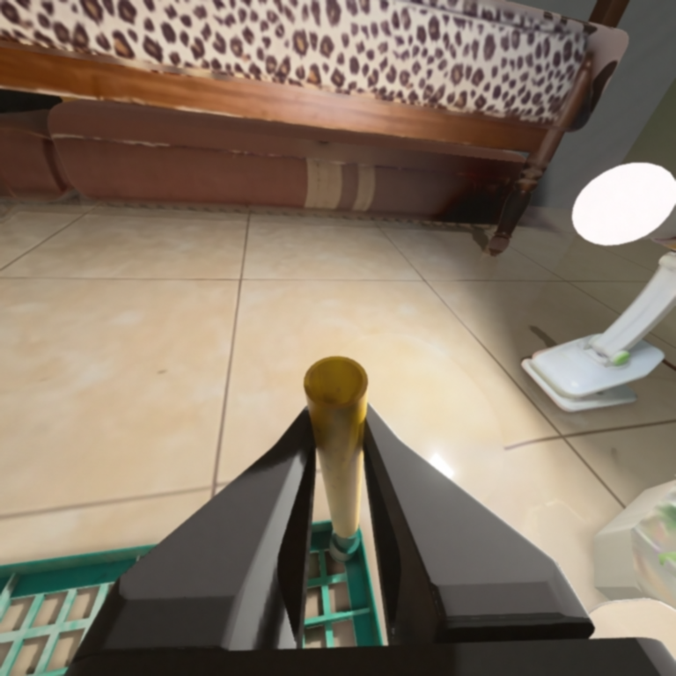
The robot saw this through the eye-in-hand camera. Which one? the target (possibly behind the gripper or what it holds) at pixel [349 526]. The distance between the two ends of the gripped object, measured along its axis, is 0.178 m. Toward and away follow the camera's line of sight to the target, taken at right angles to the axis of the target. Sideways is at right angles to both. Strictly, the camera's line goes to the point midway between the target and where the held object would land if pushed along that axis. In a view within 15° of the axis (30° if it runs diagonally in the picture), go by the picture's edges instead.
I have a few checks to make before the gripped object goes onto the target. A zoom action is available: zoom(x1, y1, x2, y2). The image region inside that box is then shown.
zoom(290, 470, 390, 570)
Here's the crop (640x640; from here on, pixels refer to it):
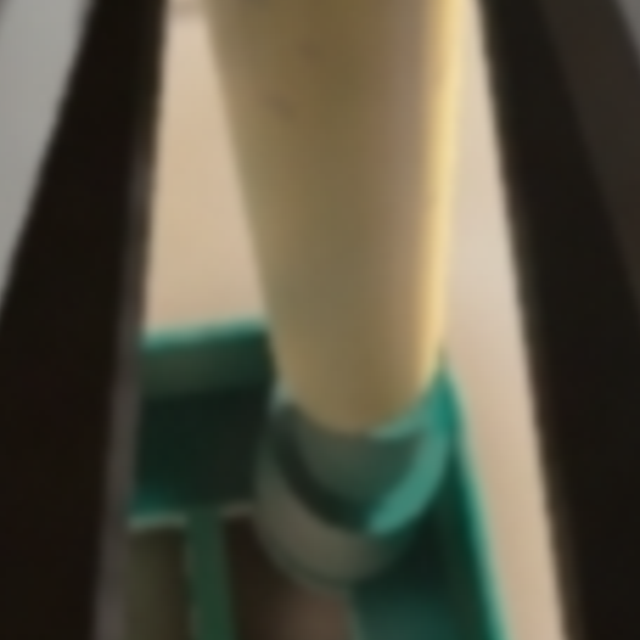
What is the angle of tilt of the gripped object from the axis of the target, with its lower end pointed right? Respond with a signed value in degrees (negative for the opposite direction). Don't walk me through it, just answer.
+5.0
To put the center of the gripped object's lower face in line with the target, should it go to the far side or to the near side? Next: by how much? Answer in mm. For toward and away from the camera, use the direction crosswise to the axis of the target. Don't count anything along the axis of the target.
1.9 mm to the far side
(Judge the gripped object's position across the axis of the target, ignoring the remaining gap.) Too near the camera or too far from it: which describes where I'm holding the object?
Too near the camera.
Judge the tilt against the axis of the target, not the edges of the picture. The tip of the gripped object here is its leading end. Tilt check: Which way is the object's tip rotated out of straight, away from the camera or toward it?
The tip is rotated 9.3° away from the camera.
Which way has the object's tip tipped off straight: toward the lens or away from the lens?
Away from the lens, by 9.3°.
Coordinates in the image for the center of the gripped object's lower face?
[355, 333]
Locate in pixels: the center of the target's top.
[382, 362]
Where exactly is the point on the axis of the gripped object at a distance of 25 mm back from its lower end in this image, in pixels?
[351, 276]
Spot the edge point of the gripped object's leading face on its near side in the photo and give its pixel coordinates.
[323, 426]
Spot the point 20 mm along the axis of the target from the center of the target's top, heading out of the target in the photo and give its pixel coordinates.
[406, 299]
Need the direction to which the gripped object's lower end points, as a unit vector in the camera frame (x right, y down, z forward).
[0.03, 0.70, 0.71]
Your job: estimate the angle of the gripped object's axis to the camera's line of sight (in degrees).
11.7
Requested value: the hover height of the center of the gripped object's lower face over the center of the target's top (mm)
9.4
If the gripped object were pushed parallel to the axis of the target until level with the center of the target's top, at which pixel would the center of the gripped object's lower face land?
[345, 362]
